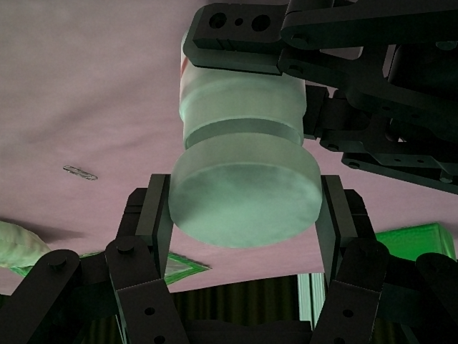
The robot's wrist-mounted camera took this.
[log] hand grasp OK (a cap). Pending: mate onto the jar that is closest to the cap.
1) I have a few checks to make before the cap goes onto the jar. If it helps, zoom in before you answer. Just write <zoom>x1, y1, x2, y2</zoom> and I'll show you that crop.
<zoom>130, 40, 370, 280</zoom>
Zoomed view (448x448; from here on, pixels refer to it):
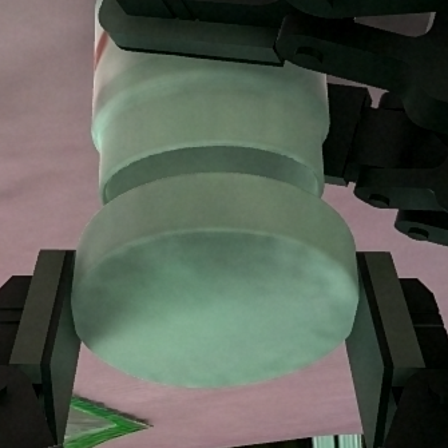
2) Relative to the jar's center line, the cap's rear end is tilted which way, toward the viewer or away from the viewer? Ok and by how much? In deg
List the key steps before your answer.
If it were straight, the cap would be seen about 69° from end-on
It's seen about 54° from end-on
Its rear end leans 69 - 54 = 15° toward the viewer, so its leading end points away from the viewer
Final answer: 15° toward
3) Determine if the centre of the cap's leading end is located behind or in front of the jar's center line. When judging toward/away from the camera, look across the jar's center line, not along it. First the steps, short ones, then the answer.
Leading end at [215, 260], jar at [212, 196]
Gap along the axis ≈ 14.9 mm
Pushed straight on, it lands at [213, 191]
Its miss has a component of 4.8 px toward the viewer
Scale that way ≈ 2.09 px/mm
Offset = 4.8 / 2.09 = 2.3 mm
Final answer: in front
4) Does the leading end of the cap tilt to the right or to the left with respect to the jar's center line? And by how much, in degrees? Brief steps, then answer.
Leading end at [215, 260]
10 mm back along its center line: [216, 303]
If it were straight, that would be at [216, 309]
The difference has a component of 0.3 px to the left
At about 5.23 px/mm, that's 0.3 / 5.23 = 0.1 mm
Its rear end leans asin(0.1 / 10) = 1° that way, so its leading end points to the right
Final answer: 1° right
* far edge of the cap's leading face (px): [217, 334]
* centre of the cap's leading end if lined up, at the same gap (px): [214, 265]
